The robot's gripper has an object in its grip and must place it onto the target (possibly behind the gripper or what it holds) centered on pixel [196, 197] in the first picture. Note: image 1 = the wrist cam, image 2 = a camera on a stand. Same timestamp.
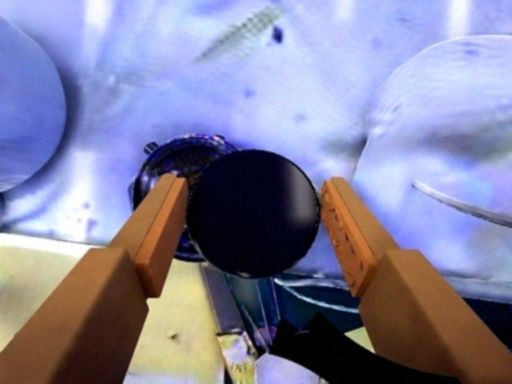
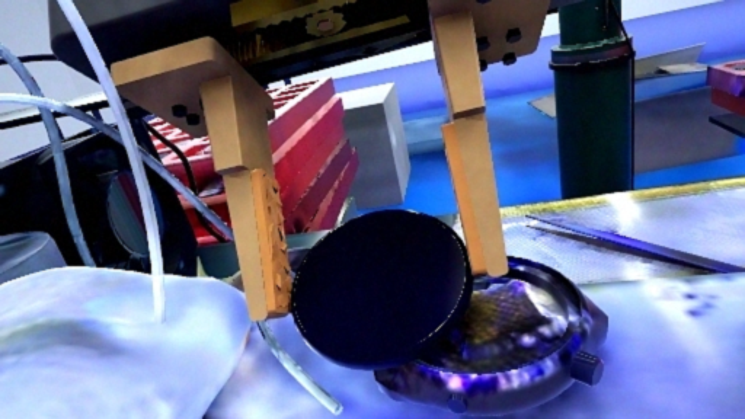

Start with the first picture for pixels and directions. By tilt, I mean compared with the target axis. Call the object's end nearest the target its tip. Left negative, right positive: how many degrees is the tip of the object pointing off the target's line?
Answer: -3°

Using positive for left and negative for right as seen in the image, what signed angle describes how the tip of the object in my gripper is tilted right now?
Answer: 3°

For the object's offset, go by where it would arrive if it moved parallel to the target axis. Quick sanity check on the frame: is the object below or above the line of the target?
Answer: Below

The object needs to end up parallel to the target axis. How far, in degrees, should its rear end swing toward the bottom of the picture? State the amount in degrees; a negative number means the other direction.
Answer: 21

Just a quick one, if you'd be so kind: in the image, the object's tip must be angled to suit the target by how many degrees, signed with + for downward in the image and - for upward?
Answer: -21°

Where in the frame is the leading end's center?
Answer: [253, 209]

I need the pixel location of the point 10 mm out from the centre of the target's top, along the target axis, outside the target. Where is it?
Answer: [189, 197]

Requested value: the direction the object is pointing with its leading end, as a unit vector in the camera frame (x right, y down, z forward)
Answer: [-0.05, 0.38, 0.92]

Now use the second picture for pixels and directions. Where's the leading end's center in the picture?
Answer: [380, 282]

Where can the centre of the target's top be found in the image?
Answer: [477, 311]

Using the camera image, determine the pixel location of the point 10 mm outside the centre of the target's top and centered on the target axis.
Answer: [472, 275]

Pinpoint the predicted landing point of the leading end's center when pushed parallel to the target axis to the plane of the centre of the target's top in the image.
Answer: [388, 314]

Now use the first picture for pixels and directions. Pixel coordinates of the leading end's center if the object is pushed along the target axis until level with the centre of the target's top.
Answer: [253, 207]

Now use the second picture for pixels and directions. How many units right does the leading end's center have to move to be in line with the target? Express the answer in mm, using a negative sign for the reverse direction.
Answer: 21.4

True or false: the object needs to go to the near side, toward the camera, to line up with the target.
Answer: True

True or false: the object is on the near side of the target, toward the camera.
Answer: False
